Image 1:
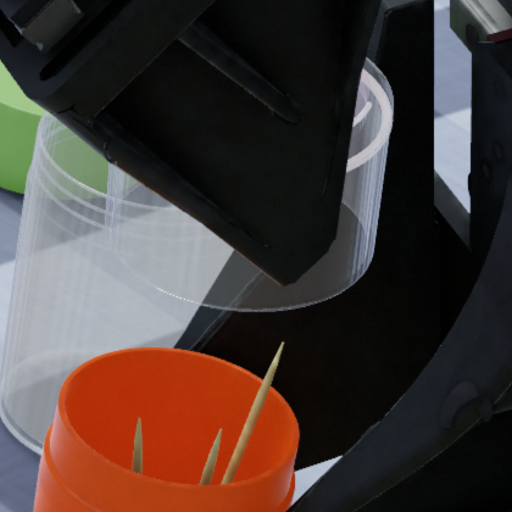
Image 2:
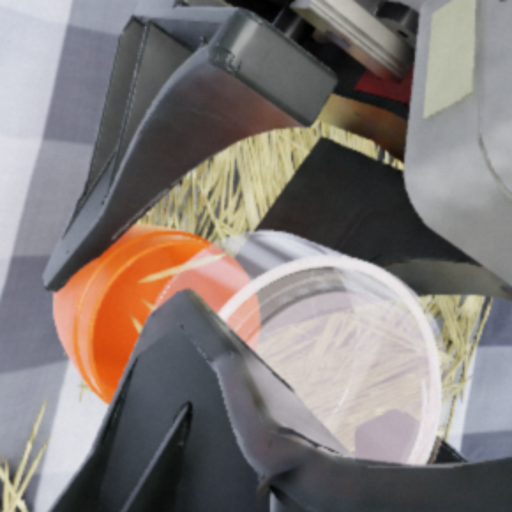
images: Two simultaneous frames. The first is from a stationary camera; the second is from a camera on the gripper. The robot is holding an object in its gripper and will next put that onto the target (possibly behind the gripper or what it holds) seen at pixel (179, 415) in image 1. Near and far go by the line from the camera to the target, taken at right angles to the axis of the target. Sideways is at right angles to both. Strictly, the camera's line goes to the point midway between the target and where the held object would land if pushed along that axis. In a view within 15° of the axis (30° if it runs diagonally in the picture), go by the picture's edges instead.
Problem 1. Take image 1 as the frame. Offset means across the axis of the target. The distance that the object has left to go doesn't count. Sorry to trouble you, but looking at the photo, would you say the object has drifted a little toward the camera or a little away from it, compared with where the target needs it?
away
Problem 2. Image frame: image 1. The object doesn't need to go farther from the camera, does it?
No, it doesn't.
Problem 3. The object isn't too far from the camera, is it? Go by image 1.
Yes, it is.
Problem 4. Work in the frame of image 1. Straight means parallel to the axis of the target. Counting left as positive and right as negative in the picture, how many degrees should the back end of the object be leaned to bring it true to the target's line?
-4°
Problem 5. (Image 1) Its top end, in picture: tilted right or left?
left
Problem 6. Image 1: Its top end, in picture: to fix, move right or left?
right
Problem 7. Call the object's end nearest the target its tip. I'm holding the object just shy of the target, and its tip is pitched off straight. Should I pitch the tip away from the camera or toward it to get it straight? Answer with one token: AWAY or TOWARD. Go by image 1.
TOWARD
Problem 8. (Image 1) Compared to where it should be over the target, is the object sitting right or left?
right
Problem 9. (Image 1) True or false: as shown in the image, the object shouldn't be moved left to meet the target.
False
